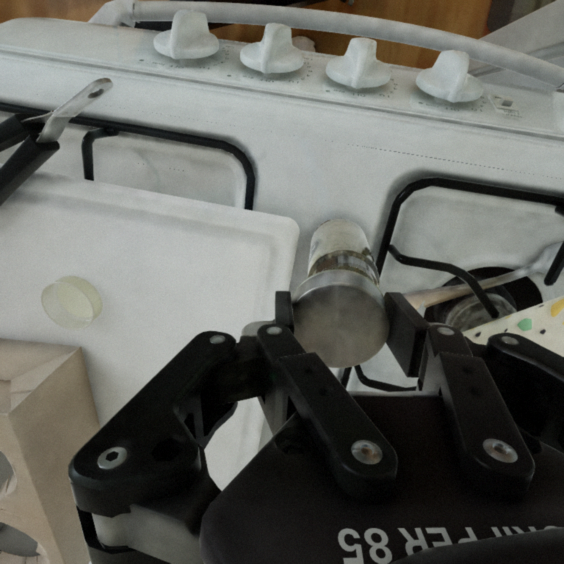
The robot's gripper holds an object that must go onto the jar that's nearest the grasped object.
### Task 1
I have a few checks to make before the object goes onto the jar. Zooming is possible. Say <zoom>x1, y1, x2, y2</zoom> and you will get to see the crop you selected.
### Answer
<zoom>200, 180, 420, 400</zoom>
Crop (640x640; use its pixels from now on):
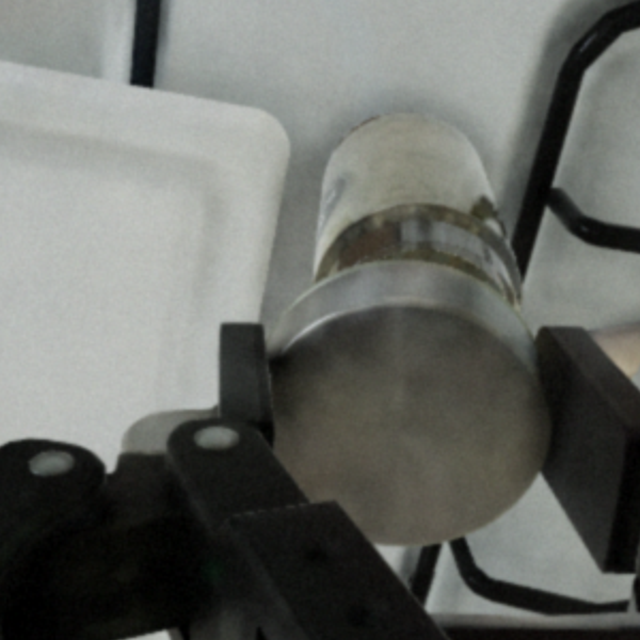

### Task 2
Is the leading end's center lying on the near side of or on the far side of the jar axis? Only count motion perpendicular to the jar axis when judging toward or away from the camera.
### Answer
Near side

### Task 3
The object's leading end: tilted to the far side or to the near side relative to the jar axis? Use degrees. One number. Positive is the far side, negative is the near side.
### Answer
-1

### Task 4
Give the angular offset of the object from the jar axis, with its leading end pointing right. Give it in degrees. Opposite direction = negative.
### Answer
+1

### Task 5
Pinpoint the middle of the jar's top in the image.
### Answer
(419, 334)

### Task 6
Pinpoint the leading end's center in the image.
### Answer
(397, 385)

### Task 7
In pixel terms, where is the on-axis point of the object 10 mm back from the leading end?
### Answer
(399, 419)

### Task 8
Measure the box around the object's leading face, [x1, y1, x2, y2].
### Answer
[258, 257, 541, 499]

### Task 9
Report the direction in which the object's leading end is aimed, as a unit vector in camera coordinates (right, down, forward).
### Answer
[0.12, -0.44, 0.89]

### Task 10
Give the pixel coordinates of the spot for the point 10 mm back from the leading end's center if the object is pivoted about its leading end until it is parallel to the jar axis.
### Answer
(400, 418)

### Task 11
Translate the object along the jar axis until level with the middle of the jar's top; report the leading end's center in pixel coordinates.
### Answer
(392, 301)
